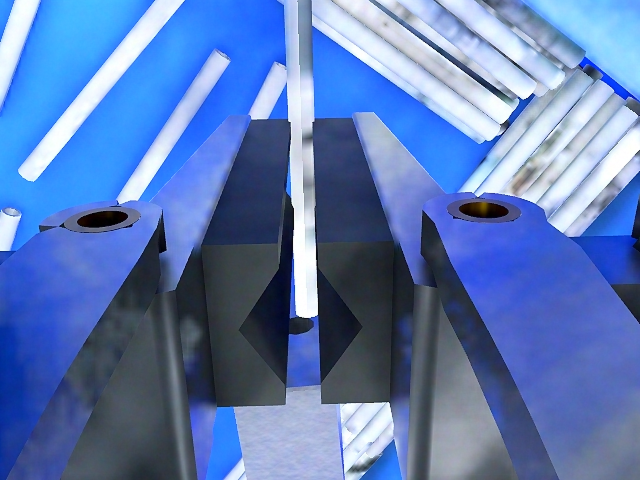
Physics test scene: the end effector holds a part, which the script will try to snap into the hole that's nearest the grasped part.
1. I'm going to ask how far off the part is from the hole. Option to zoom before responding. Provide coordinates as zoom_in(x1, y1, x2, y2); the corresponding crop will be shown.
zoom_in(160, 150, 390, 380)
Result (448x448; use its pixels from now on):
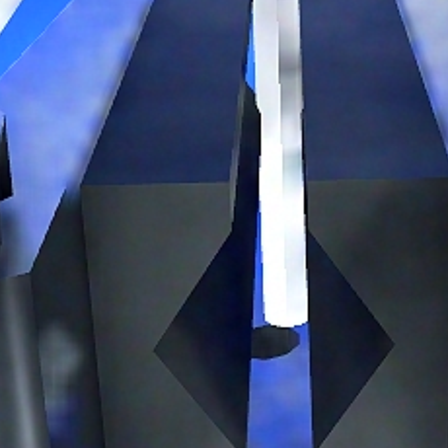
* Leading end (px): (287, 315)
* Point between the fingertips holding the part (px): (278, 41)
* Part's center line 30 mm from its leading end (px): (277, 43)
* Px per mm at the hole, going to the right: 9.3
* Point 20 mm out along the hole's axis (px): (245, 172)
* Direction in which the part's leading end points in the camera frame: [0.02, 0.93, 0.37]
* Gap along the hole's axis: 3.2 mm
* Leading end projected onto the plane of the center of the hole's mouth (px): (290, 341)
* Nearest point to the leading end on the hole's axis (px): (263, 316)

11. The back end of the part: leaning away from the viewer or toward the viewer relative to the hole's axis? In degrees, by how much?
Away, 2 deg

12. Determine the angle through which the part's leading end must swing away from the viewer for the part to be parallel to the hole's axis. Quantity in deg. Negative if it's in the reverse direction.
2
